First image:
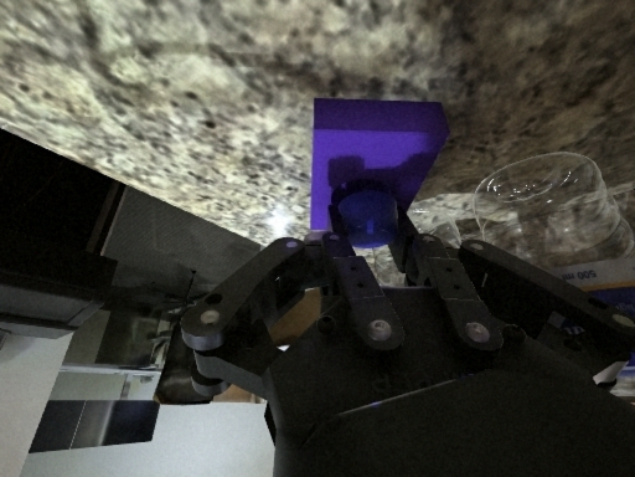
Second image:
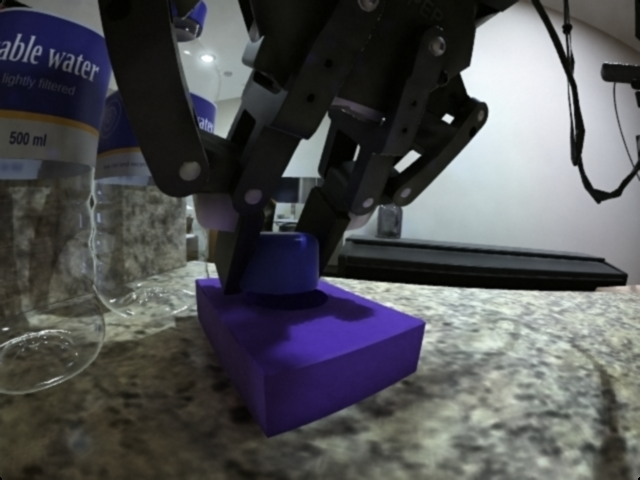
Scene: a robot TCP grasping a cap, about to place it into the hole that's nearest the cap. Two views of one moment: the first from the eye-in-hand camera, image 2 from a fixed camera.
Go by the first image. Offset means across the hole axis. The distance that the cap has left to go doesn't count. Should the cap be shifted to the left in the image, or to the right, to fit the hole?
It should be shifted to the left.
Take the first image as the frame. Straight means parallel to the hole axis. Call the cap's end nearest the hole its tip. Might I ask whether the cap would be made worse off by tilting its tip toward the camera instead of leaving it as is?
Yes
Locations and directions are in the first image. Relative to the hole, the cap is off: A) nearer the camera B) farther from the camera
B
